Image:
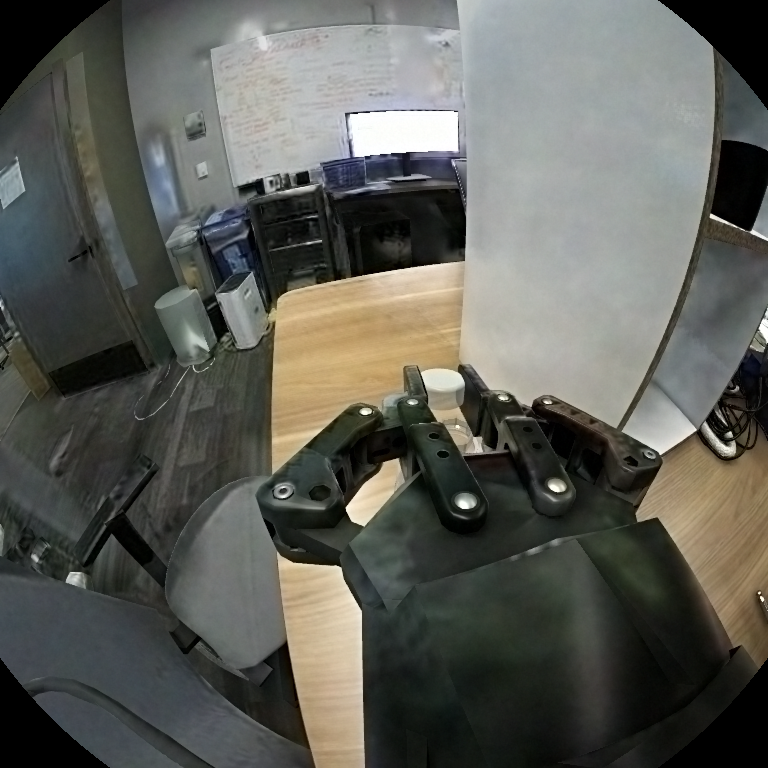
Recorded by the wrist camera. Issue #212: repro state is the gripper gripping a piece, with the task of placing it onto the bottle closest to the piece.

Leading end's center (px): x=439, y=397
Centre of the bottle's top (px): x=454, y=430
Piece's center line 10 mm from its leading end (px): x=440, y=380
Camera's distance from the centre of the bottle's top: 16.5 cm
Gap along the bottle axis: 8.9 mm
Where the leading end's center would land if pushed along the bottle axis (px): x=439, y=409

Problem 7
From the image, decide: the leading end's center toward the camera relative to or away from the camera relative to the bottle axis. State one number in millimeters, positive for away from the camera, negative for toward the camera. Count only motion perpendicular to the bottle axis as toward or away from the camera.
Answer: 13.8

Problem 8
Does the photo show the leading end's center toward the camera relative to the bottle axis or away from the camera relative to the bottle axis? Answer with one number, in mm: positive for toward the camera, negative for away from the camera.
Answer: -13.8

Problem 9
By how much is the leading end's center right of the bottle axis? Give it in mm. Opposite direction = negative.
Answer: -9.0

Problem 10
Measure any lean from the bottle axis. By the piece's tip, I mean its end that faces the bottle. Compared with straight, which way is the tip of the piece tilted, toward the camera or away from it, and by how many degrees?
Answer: Toward the camera, 15.3°

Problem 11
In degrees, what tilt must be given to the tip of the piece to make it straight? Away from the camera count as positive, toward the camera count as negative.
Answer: +15.3°
